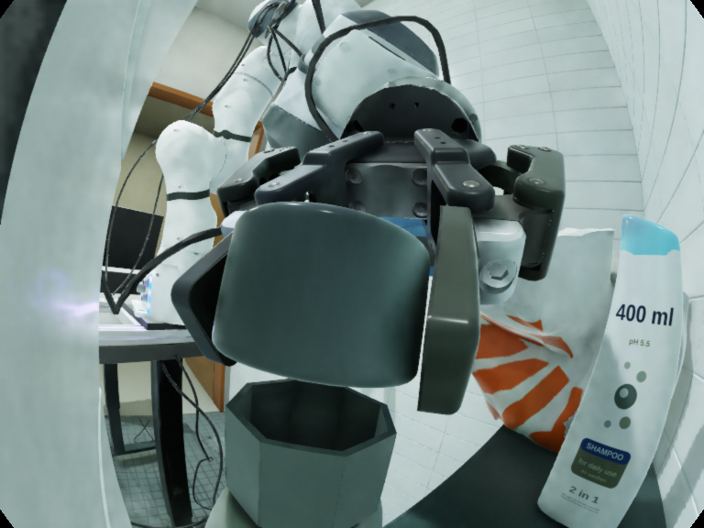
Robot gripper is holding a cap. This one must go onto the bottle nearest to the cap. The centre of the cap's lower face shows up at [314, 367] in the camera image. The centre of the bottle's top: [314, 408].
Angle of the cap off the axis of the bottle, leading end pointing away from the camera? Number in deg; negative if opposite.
-9.7
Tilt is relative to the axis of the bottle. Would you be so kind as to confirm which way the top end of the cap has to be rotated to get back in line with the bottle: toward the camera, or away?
Toward
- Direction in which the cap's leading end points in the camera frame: [-0.16, 0.96, -0.22]
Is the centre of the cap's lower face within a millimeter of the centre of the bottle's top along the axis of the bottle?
No
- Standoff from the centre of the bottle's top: 8 mm
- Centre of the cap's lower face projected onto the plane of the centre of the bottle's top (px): [308, 407]
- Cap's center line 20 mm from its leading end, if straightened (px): [330, 255]
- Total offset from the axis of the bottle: 1 mm
